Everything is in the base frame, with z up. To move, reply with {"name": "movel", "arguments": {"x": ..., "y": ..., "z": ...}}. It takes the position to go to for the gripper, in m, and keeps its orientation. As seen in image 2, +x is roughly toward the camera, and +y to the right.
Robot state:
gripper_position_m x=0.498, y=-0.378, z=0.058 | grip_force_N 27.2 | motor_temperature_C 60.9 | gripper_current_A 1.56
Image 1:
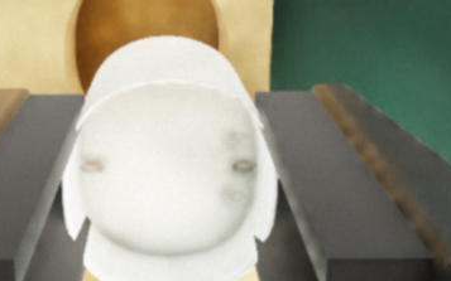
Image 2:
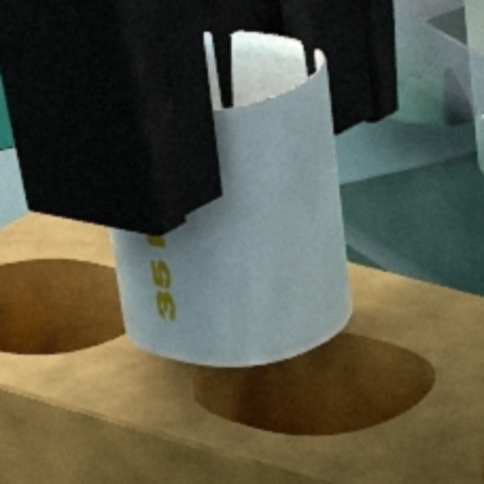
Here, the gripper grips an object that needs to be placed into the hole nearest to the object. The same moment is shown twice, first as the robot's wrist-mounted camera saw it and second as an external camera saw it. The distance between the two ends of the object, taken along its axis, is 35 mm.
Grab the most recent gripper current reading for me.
1.56 A

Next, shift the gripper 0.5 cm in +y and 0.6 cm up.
{"name": "movel", "arguments": {"x": 0.498, "y": -0.373, "z": 0.064}}
